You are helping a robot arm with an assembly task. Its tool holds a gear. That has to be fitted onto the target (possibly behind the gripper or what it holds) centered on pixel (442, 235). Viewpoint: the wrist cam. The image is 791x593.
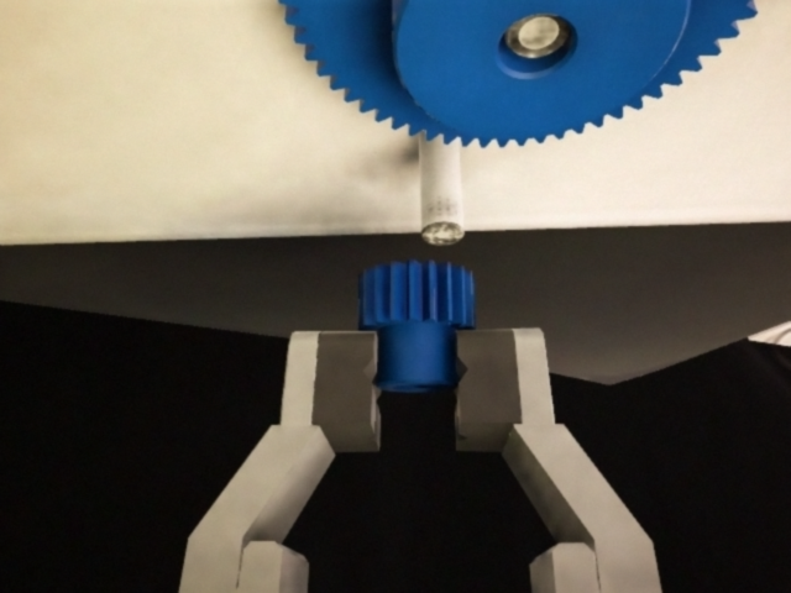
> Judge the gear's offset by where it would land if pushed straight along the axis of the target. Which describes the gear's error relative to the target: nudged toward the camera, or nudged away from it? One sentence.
It's nudged away from the camera.
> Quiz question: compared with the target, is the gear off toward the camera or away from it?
Away from it
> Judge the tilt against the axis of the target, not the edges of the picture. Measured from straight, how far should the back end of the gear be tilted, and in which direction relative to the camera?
9.0°, toward the camera
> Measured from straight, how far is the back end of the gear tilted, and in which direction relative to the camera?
9.0°, away from the camera
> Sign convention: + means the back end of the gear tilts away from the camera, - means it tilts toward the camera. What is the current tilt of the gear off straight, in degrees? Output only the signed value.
+9.0
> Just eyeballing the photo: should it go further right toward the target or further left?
It should go further right.
